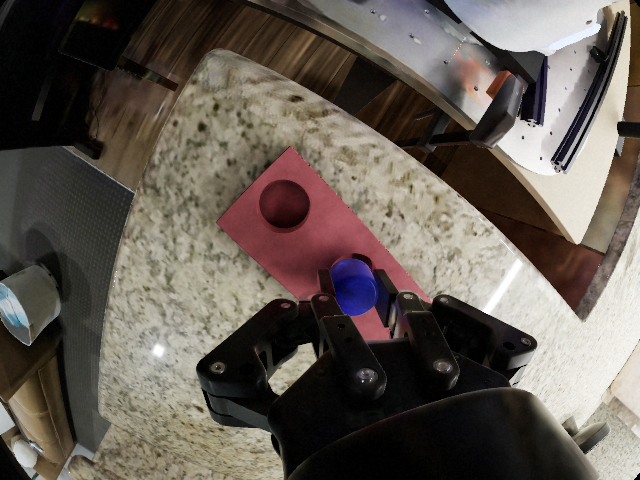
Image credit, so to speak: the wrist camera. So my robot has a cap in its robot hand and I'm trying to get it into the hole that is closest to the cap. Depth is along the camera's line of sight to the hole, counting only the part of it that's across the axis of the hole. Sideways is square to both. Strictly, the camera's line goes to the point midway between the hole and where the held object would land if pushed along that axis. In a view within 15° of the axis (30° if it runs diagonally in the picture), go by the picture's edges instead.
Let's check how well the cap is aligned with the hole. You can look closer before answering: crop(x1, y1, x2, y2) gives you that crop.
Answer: crop(300, 230, 400, 330)
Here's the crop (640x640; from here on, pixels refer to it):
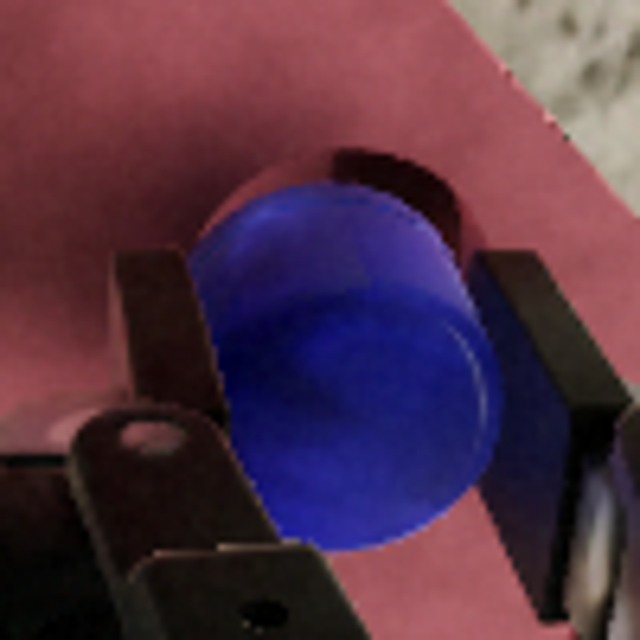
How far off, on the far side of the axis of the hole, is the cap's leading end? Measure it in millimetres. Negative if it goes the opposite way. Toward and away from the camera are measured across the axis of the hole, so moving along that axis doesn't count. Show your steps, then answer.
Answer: Leading end at [314, 315], hole at [339, 300]
Gap along the axis ≈ 8.0 mm
Pushed straight in, it lands at [301, 285]
Its miss has a component of 28.8 px nearer to the camera
Scale that way ≈ 8.31 px/mm
Offset = 28.8 / 8.31 = 3.5 mm
Final answer: -3.5
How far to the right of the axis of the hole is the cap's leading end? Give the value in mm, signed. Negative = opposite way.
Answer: -3.0
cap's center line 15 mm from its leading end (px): [338, 390]
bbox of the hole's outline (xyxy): [180, 149, 492, 440]
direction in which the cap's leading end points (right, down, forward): [-0.06, -0.36, 0.93]
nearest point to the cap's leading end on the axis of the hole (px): [353, 330]
